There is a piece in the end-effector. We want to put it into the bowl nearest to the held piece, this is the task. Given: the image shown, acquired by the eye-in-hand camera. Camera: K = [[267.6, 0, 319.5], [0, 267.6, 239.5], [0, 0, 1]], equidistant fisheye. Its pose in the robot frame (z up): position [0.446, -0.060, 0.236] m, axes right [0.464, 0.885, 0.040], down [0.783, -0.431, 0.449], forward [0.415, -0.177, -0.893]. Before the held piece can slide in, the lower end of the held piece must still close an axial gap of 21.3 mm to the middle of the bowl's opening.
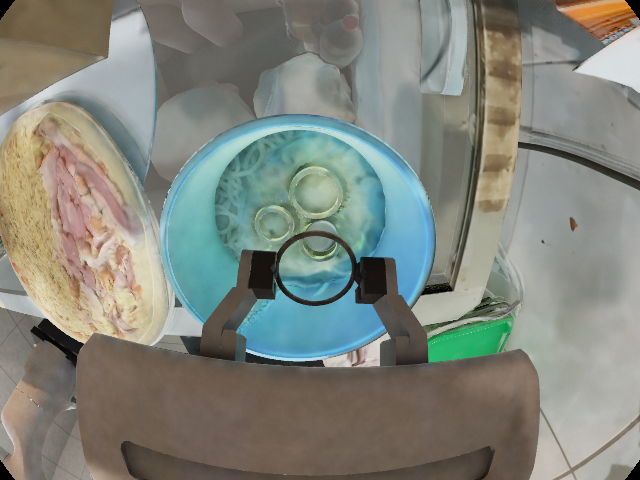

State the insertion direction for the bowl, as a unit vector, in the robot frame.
[0.00, 0.00, -1.00]
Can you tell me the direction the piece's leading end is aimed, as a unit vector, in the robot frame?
[0.10, -0.06, -0.99]
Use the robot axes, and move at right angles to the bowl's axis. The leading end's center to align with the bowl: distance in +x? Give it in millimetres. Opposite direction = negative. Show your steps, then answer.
Move right ≈ -10.4 mm, along [0.50, 0.86, 0.00]
Move away from the camera ≈ 14.7 mm, along [0.86, -0.50, 0.00]
x: -10.4 × 0.5 + 14.7 × 0.86 = 7.4 mm
So: 7.4
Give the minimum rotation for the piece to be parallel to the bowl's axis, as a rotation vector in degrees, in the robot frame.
[3, 6, 0]
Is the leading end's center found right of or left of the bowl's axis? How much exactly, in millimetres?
10.4 mm right
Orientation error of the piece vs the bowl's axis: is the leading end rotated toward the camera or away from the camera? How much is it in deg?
7° away
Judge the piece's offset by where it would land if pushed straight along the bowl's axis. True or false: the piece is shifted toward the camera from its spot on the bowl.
True
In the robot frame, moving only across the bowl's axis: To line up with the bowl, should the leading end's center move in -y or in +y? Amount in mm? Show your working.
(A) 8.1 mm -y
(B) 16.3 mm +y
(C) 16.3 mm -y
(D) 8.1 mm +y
Move right ≈ -10.4 mm, along [0.50, 0.86, 0.00]
Move away from the camera ≈ 14.7 mm, along [0.86, -0.50, 0.00]
y: -10.4 × 0.86 + 14.7 × -0.5 = -16.3 mm
So: C
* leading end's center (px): (315, 269)
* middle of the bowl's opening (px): (295, 270)
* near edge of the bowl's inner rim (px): (297, 123)
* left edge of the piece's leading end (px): (274, 268)
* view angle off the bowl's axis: 33°
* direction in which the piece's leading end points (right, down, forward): [-0.04, -0.34, 0.94]
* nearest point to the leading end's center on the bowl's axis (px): (293, 293)
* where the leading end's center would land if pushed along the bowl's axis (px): (314, 247)
